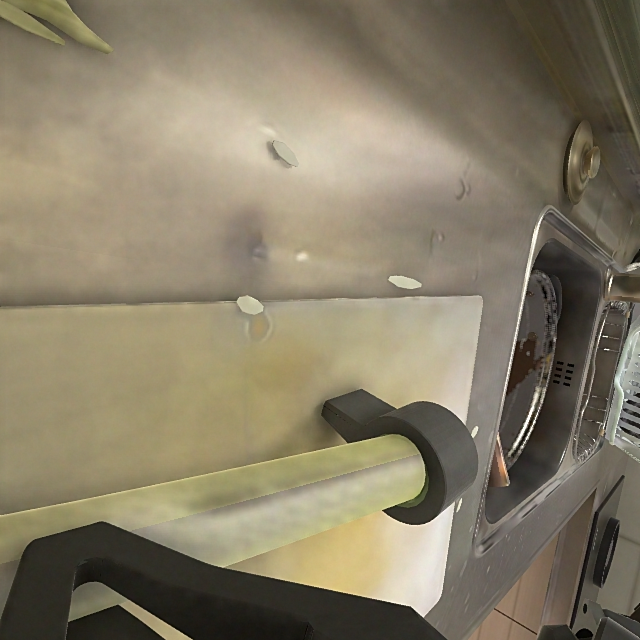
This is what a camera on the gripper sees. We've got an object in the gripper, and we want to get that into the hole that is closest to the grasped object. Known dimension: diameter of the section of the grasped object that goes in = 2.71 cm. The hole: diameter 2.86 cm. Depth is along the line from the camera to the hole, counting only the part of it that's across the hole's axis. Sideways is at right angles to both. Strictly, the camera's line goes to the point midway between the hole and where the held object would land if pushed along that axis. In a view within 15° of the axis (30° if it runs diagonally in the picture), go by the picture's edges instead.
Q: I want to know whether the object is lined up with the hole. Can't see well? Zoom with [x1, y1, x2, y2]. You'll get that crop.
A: [200, 340, 480, 620]
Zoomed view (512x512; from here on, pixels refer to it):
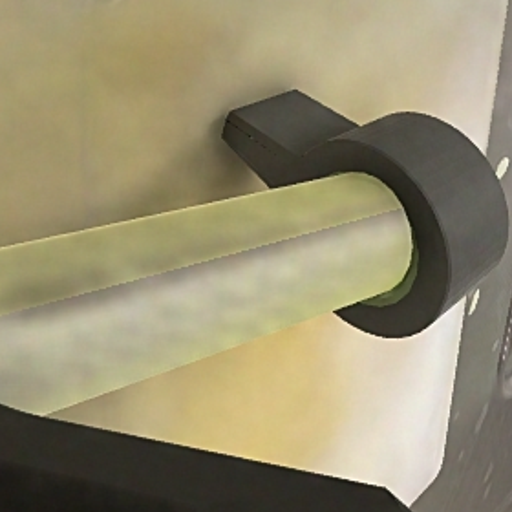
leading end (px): [365, 231]
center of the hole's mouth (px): [358, 238]
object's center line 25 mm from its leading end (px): [291, 249]
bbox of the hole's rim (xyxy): [312, 178, 411, 298]
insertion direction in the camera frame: [0.70, -0.09, 0.71]
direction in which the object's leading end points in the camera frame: [0.75, 0.08, 0.66]
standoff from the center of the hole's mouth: 3 mm
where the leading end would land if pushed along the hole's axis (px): [371, 227]
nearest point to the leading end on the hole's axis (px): [352, 242]
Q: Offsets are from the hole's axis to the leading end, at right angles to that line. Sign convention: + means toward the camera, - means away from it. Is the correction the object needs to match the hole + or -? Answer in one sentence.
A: The correction is -.
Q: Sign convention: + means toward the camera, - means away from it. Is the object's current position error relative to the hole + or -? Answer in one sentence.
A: The error is +.
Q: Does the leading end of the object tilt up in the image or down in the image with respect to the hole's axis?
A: down
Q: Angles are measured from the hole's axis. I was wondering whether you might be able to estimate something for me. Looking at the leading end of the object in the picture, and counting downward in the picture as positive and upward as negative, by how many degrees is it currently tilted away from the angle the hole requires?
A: +10°
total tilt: 10°
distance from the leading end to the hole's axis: 5 mm
